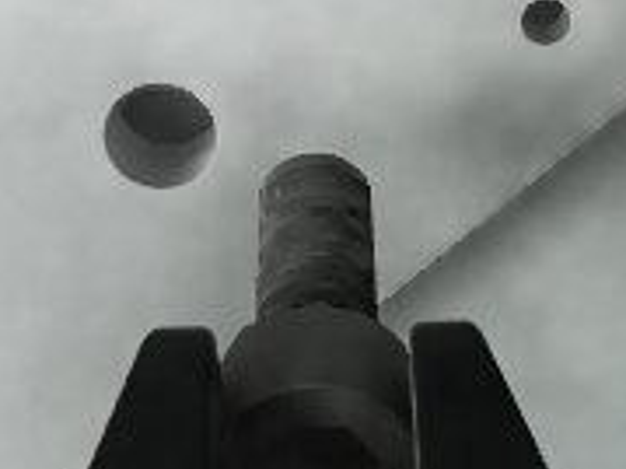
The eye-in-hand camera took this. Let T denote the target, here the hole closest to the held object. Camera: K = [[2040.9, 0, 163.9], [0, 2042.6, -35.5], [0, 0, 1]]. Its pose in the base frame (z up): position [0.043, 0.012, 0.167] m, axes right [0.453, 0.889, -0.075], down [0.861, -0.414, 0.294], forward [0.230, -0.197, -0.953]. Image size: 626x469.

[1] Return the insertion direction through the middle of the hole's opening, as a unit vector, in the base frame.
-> [0.00, 0.00, -1.00]
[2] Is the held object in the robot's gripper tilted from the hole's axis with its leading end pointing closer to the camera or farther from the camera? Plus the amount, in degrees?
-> Closer, 12°
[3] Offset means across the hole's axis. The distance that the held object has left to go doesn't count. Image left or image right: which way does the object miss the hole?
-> Image right
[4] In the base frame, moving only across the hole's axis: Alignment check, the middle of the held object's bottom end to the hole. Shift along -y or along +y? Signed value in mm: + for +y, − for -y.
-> -11.8
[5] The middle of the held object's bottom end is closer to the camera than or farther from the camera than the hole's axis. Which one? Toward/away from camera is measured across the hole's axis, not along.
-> Closer
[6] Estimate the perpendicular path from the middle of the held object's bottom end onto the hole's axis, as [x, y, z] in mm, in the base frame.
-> [-4.2, -11.8, 0.0]
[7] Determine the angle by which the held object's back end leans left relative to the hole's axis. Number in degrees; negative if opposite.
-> -2
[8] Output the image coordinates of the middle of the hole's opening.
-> (160, 136)
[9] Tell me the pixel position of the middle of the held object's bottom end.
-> (315, 194)
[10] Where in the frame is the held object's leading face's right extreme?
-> (371, 199)
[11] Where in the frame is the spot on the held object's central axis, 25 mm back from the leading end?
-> (318, 430)
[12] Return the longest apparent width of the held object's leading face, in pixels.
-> 112 px
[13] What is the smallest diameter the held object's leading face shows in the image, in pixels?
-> 90 px
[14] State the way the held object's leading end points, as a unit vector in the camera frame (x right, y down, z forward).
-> [0.06, -0.49, 0.87]
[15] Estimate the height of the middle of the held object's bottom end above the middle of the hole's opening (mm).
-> 14.2 mm
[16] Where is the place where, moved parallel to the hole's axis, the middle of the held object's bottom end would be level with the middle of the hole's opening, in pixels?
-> (315, 122)
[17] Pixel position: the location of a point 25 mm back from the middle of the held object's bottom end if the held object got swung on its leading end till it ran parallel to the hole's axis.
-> (313, 357)
